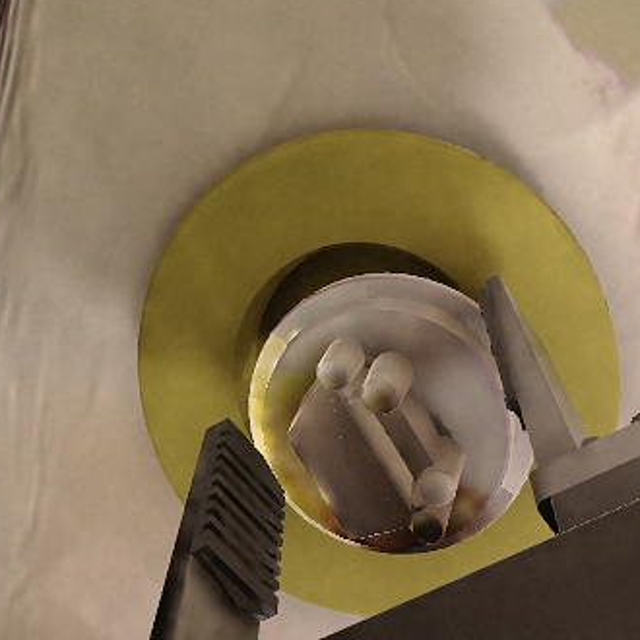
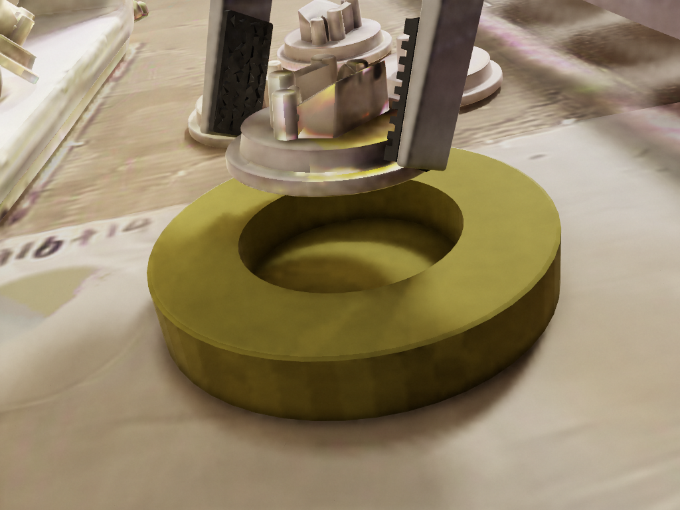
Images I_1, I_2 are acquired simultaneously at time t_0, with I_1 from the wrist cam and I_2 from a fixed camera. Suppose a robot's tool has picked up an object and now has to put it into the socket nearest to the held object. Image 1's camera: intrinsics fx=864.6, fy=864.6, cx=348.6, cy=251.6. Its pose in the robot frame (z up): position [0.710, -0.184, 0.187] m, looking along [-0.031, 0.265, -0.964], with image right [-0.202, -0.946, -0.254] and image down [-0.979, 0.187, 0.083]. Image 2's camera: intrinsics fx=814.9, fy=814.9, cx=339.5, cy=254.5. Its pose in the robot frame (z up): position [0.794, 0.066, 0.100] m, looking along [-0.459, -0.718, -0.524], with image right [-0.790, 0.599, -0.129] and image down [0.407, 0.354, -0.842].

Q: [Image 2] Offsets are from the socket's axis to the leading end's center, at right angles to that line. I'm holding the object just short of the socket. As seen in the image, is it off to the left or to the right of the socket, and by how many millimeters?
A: To the left, 1.8 mm
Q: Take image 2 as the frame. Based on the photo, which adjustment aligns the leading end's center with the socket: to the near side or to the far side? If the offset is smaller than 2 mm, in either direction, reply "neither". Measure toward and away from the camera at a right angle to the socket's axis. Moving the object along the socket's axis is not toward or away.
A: near side
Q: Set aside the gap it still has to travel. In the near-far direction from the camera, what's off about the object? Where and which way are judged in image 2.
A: It's too far from the camera.
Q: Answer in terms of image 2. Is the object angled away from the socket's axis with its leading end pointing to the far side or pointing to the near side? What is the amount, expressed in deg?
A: near side, 5°
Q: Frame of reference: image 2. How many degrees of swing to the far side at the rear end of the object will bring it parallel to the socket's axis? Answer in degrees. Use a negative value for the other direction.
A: -5
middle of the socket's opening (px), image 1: (360, 378)
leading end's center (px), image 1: (391, 412)
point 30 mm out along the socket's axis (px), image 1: (328, 408)
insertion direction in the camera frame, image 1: [0.25, -0.08, 0.96]
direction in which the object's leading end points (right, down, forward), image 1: [0.20, -0.18, 0.96]
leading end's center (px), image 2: (333, 156)
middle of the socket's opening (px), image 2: (349, 228)
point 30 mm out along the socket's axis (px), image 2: (337, 141)
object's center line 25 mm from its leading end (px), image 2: (327, 78)
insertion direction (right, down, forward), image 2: [0.13, 0.84, 0.52]
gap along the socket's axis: 19.6 mm
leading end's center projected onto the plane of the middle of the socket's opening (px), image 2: (341, 210)
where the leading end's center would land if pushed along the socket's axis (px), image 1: (407, 392)
